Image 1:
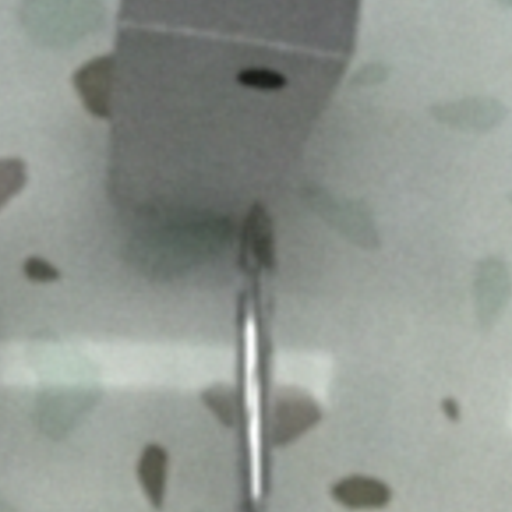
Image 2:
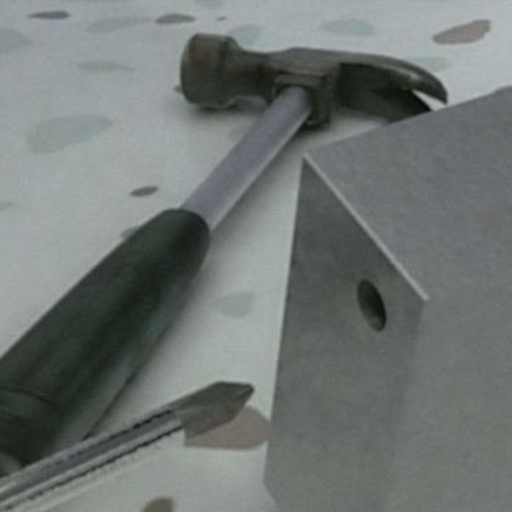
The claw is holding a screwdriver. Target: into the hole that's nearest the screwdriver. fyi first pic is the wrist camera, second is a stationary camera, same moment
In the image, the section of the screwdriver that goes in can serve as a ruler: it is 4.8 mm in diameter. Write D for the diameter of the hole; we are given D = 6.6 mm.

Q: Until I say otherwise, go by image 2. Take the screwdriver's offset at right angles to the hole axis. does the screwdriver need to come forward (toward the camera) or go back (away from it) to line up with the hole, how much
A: forward, 2 mm
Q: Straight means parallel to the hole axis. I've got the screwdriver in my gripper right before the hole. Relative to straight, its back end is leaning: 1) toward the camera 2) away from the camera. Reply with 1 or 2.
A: 1
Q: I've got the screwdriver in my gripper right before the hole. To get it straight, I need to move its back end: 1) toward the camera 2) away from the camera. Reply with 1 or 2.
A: 2
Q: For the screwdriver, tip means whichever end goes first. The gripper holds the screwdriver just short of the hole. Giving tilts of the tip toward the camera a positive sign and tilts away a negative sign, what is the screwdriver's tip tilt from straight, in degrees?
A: -5°
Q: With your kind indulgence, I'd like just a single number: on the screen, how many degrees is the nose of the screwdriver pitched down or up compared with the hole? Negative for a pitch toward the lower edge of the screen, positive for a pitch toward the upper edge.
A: +3°
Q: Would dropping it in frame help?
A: No
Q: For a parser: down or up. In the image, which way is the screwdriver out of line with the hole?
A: down
